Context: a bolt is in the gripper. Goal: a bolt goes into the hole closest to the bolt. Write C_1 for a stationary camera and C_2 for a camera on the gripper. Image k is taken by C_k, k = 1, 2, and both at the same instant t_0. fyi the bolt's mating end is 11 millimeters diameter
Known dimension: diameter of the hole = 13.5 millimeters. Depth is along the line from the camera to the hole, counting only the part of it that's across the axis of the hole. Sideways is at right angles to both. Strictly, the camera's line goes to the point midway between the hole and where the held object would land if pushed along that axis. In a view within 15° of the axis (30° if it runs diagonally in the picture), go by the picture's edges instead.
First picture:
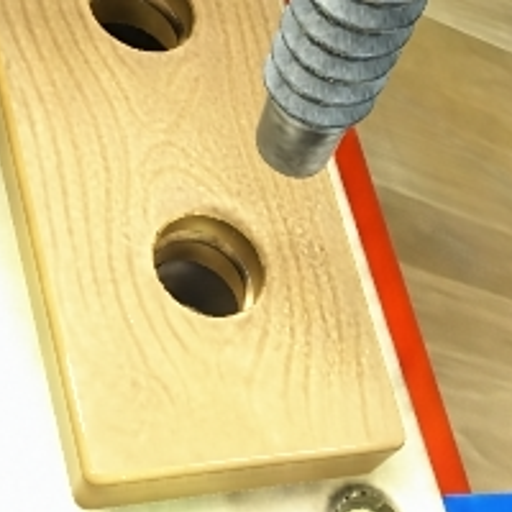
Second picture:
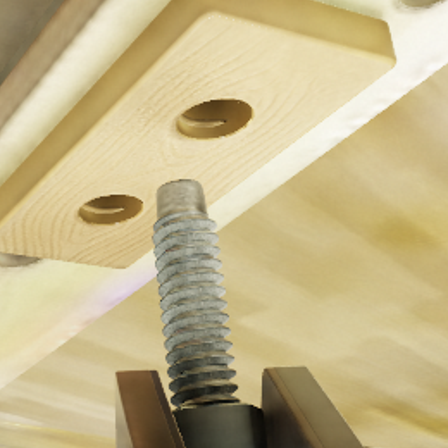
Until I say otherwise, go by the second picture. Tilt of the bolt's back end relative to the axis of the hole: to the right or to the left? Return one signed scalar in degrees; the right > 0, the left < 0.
-1.3
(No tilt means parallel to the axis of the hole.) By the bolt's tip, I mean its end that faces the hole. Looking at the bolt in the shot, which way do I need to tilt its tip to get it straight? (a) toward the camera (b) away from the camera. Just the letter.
b
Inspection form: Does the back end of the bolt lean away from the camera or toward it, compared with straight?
The back end leans 3.3° away from the camera.
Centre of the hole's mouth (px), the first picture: [209, 264]
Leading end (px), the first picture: [290, 149]
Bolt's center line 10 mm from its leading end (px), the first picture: [327, 65]
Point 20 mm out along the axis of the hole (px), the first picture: [272, 131]
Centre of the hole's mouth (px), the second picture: [214, 120]
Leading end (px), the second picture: [178, 187]
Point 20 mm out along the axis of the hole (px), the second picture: [230, 219]
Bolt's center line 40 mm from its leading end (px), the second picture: [205, 406]
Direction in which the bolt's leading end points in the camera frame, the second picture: [-0.05, -0.95, 0.31]
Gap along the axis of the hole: 12 mm
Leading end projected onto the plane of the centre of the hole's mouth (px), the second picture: [170, 127]
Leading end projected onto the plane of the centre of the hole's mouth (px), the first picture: [250, 227]
